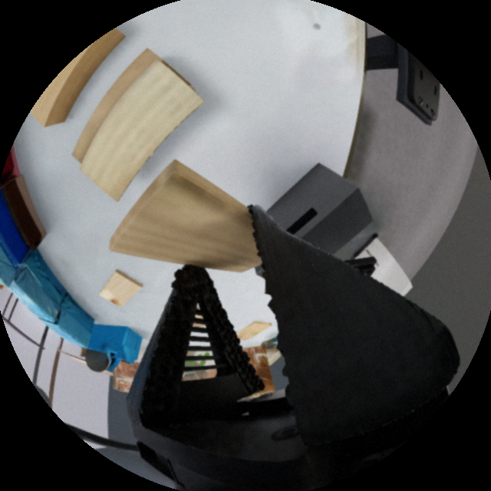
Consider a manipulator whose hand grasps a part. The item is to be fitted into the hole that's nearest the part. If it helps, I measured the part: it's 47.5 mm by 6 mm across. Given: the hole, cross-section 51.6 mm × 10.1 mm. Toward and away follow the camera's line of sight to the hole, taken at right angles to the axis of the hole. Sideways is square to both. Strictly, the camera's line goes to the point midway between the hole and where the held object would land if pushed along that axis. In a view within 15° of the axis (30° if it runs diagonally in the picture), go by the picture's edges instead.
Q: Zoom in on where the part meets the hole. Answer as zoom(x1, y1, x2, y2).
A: zoom(80, 130, 350, 400)
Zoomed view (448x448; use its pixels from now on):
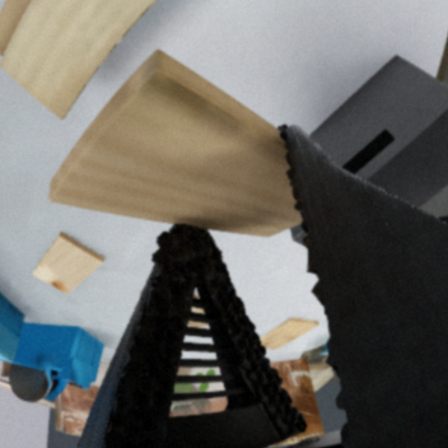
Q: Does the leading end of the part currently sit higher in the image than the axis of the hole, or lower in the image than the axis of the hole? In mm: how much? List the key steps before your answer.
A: Leading end at [309, 213], hole at [350, 168]
Gap along the axis ≈ 9.5 mm
Pushed straight in, it lands at [322, 221]
Its miss has a component of 59.3 px toward the bottom of the picture
Scale that way ≈ 2.12 px/mm
Offset = 59.3 / 2.12 = 28.0 mm
=> 28.0 mm lower
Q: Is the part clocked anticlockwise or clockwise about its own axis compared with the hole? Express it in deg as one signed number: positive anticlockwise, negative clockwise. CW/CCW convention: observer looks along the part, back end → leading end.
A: -11
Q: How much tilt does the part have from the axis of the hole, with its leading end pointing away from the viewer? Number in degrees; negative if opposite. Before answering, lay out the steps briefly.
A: If it were straight, the part would be seen about 51° from end-on
It's seen about 26° from end-on
Its back end leans 51 - 26 = 25° toward the viewer, so its leading end points away from the viewer
=> 25
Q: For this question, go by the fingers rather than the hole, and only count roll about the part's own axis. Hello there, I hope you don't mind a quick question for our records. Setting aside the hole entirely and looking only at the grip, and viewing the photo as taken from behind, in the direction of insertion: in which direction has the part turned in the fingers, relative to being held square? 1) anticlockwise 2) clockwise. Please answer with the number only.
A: 2
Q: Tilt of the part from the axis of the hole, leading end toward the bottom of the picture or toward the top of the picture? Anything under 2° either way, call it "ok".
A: Up
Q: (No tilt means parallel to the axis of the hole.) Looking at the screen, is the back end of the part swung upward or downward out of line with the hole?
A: downward
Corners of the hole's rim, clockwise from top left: [309, 194], [385, 128], [395, 139], [314, 208]
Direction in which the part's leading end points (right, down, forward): [0.52, 0.20, 0.83]
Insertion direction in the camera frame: [0.73, 0.45, 0.52]
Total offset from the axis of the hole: 28.7 mm
